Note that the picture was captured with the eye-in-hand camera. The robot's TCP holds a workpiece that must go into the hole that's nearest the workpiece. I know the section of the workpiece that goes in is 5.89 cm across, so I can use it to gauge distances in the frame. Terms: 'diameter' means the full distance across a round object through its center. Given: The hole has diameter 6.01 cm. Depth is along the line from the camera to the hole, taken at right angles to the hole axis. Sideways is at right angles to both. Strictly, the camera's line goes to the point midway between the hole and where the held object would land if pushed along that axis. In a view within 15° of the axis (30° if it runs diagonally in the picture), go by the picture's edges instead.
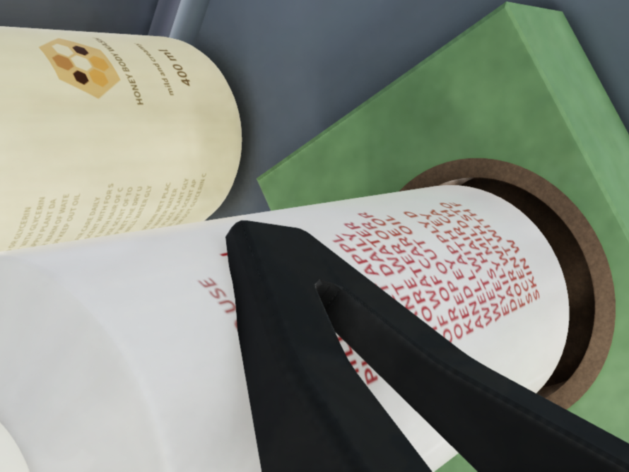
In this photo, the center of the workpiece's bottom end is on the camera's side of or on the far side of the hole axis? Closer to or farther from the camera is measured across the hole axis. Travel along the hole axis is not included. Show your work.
Leading end at (457,300), hole at (479,294)
Gap along the axis ≈ 5.7 mm
Pushed straight in, it lands at (468,296)
Its miss has a component of 11.4 px away from the camera
Scale that way ≈ 3.38 px/mm
Offset = 11.4 / 3.38 = 3.4 mm
=> far side

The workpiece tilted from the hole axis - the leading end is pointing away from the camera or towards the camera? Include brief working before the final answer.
If it were straight, the workpiece would be seen about 31° from end-on
It's seen about 28° from end-on
Its rear end leans 31 - 28 = 3° towards the camera, so its leading end points away from the camera
=> away
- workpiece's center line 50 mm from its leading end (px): (352,344)
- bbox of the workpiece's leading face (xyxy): [359, 186, 570, 414]
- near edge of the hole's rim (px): (582,250)
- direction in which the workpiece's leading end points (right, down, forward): [0.54, -0.08, 0.84]
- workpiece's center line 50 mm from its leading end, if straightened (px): (342,349)
